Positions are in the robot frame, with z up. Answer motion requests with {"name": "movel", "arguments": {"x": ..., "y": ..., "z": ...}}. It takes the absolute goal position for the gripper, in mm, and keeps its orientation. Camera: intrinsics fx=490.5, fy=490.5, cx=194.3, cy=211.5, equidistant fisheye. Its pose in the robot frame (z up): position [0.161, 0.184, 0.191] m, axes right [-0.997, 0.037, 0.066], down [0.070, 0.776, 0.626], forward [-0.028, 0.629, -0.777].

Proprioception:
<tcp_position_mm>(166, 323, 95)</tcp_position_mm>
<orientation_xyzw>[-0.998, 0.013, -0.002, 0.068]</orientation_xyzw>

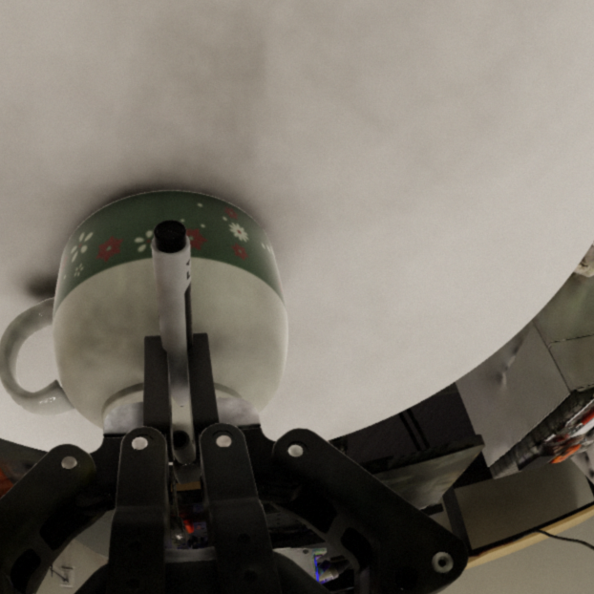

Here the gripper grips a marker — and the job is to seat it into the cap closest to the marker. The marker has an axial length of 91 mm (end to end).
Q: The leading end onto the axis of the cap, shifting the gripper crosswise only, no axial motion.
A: {"name": "movel", "arguments": {"x": 174, "y": 324, "z": 93}}
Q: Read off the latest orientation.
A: [-0.998, 0.013, -0.002, 0.068]
